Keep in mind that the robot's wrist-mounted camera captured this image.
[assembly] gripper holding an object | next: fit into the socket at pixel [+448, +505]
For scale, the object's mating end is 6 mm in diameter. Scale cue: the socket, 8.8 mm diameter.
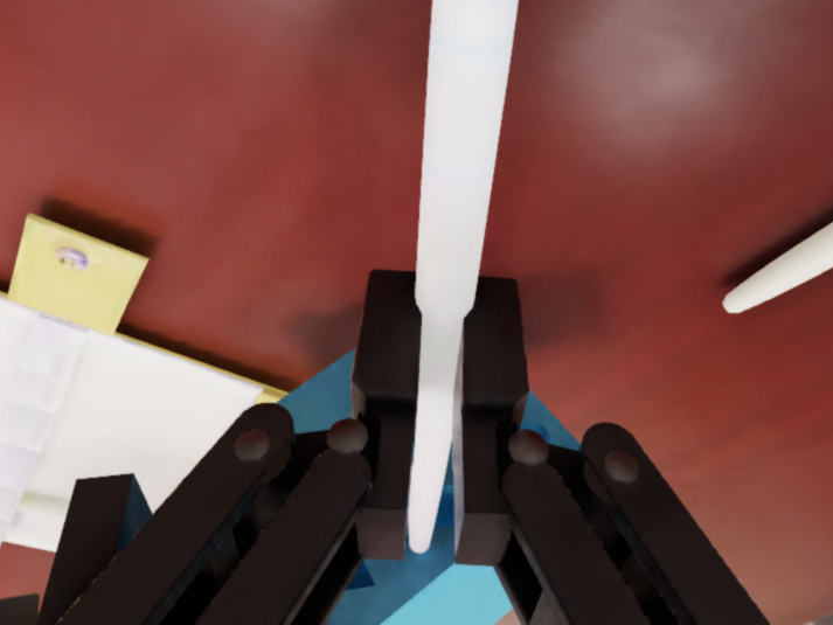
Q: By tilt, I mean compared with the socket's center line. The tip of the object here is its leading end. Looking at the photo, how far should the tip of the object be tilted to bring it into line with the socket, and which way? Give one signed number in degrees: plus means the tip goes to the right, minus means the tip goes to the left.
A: 20°

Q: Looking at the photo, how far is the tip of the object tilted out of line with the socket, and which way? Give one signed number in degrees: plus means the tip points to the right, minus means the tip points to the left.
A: -20°

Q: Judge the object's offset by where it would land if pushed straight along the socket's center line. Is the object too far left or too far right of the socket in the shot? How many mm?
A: Left, 6 mm

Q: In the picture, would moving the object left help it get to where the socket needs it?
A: No

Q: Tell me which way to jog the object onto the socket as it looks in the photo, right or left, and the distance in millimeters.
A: Right, 6 millimeters

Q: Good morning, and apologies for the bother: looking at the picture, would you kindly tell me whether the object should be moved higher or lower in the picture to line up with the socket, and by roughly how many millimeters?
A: Higher, by 8 mm

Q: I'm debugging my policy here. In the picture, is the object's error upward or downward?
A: Downward

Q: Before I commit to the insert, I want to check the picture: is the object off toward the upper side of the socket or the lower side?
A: It's off toward the lower side in the picture.
